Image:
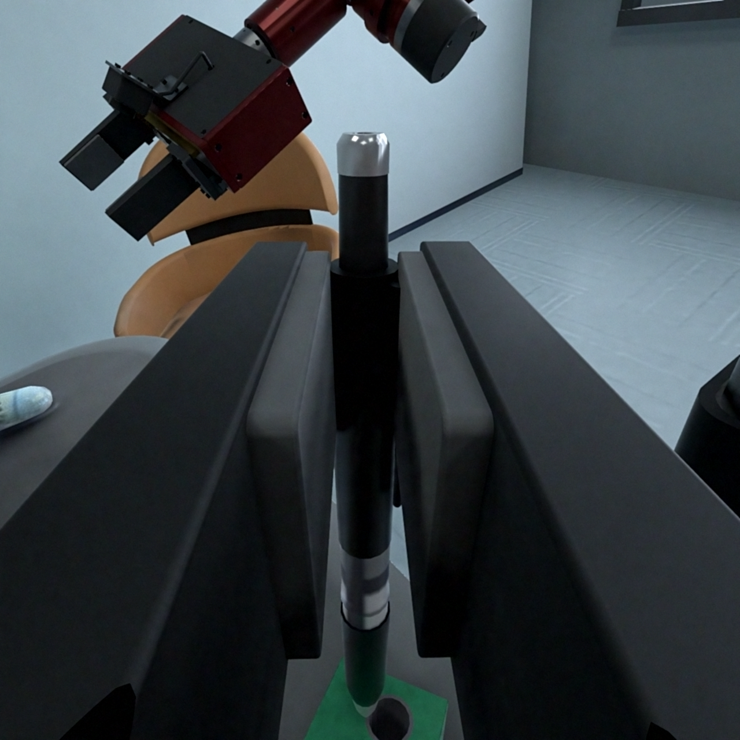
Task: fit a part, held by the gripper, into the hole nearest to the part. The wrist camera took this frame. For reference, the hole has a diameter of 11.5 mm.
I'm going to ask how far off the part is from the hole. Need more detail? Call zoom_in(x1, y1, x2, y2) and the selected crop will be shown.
zoom_in(310, 580, 470, 740)
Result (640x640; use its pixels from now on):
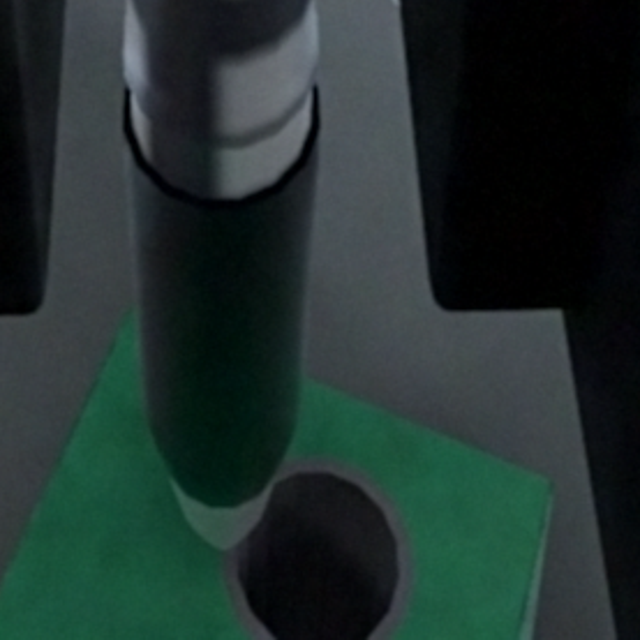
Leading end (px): [223, 529]
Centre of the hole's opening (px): [317, 559]
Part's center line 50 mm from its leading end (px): [221, 129]
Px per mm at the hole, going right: 14.0
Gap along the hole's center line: 4.2 mm
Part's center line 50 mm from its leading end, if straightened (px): [235, 17]
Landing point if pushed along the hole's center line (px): [222, 565]
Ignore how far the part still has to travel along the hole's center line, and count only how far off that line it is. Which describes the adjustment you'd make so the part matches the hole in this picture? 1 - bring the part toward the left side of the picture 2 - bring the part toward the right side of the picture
2
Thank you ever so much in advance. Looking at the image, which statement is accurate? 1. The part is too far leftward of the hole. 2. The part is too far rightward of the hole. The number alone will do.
1
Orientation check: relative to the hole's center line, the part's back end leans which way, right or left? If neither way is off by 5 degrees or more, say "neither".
neither
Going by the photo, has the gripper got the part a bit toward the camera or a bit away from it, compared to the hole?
A bit toward the camera, 0.9 mm.
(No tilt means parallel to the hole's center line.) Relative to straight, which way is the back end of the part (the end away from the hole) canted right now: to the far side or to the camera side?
Camera side
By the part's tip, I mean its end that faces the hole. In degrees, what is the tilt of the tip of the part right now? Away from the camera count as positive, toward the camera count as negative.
+8°
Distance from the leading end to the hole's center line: 6.8 mm
